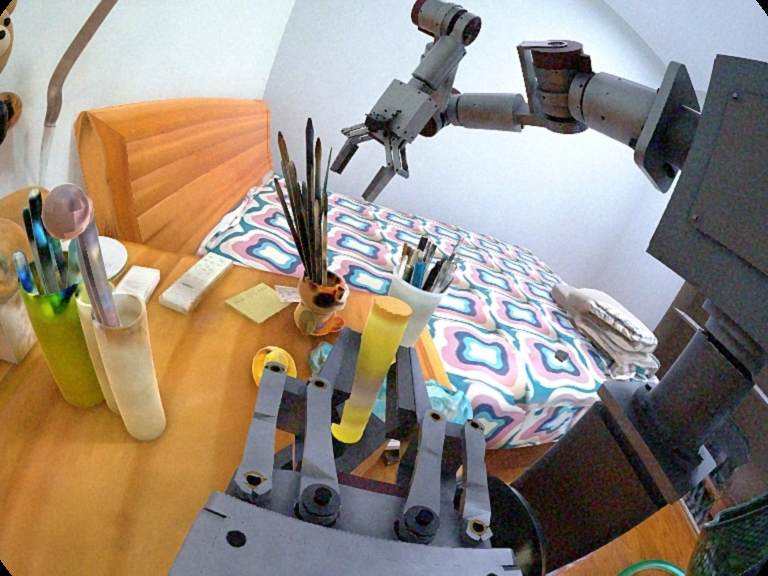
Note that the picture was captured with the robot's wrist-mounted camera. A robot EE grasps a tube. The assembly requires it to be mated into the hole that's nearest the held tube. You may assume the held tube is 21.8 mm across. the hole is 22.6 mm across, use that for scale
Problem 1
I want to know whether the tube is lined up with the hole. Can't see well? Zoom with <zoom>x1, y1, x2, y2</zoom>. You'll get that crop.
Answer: <zoom>260, 330, 410, 480</zoom>
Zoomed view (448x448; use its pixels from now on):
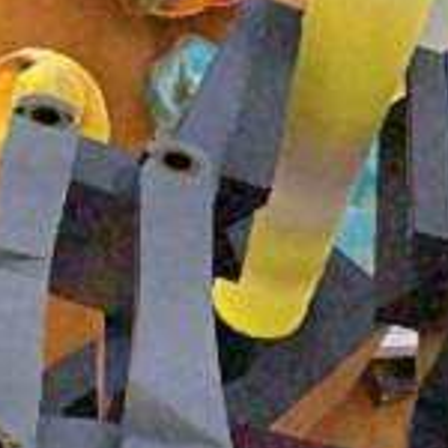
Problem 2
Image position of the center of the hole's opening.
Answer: x=212, y=344
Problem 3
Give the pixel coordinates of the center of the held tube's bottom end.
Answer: x=257, y=304
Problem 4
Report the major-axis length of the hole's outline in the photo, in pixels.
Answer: 93 px
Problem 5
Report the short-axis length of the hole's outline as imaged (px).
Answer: 74 px
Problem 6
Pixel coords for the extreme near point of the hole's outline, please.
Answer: x=196, y=379
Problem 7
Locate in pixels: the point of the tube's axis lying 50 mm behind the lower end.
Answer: x=316, y=147
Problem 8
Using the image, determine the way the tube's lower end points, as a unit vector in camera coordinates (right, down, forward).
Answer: [-0.31, 0.89, 0.34]
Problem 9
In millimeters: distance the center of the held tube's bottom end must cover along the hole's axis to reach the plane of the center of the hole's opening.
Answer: 17.8 mm
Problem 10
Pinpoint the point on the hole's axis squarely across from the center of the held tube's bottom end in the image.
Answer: x=228, y=307
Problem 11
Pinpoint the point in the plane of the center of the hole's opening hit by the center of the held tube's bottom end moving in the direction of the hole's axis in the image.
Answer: x=240, y=341
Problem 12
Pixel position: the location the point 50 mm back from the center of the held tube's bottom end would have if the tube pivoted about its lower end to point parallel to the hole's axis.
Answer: x=319, y=170
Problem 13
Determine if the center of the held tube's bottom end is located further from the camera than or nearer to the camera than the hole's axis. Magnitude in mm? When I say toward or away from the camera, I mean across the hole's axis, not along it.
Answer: further, 4.4 mm
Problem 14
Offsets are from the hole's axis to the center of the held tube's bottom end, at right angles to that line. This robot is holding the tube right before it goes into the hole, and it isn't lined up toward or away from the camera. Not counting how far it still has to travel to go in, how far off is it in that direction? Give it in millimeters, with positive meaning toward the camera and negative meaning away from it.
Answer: -4.4 mm
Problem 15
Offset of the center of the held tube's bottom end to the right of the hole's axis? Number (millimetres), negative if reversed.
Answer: 6.0
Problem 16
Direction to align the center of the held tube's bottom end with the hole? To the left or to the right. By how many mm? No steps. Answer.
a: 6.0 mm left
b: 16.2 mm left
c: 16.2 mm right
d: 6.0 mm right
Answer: a
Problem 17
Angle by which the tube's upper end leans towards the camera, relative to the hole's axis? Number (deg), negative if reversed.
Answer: -7
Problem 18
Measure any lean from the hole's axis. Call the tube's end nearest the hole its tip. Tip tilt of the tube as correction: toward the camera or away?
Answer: As correction, the tip should be tilted 7° away from the camera.
